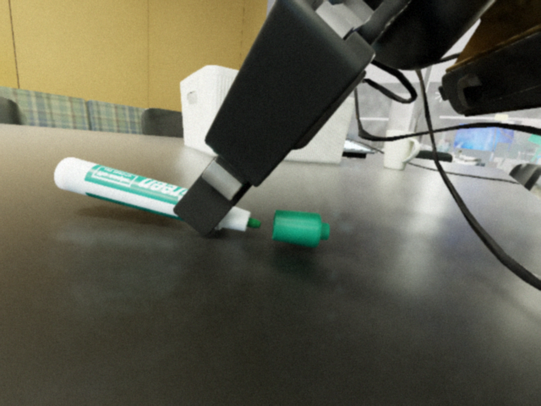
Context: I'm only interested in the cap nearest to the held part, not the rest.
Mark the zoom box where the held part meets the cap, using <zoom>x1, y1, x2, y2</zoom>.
<zoom>200, 180, 300, 280</zoom>
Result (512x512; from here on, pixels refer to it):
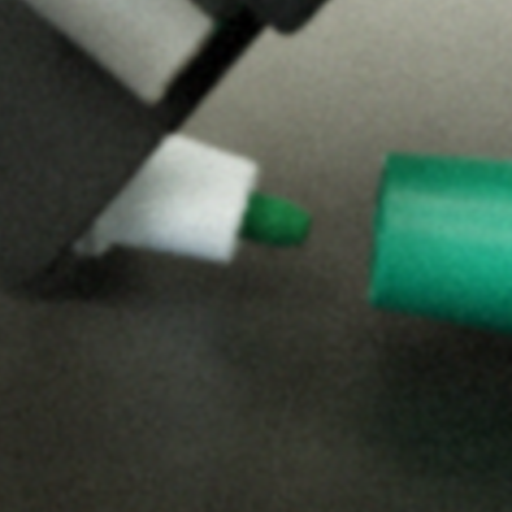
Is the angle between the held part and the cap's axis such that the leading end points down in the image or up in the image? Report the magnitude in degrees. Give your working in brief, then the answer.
Leading end at (308, 231)
10 mm back along its center line: (218, 206)
If it were straight, that would be at (215, 221)
The difference has a component of 14.4 px up in the image
At about 9.38 px/mm, that's 14.4 / 9.38 = 1.5 mm
Its rear end leans asin(1.5 / 10) = 9° that way, so its leading end points down in the image
So: 9° down
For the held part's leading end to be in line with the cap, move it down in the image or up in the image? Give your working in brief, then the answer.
Leading end at (308, 231), cap at (377, 228)
Gap along the axis ≈ 7.0 mm
Pushed straight in, it lands at (373, 238)
Its miss has a component of 10.3 px down in the image
Scale that way ≈ 9.64 px/mm
Offset = 10.3 / 9.64 = 1.1 mm
So: Up
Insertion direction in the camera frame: [0.99, 0.11, 0.02]
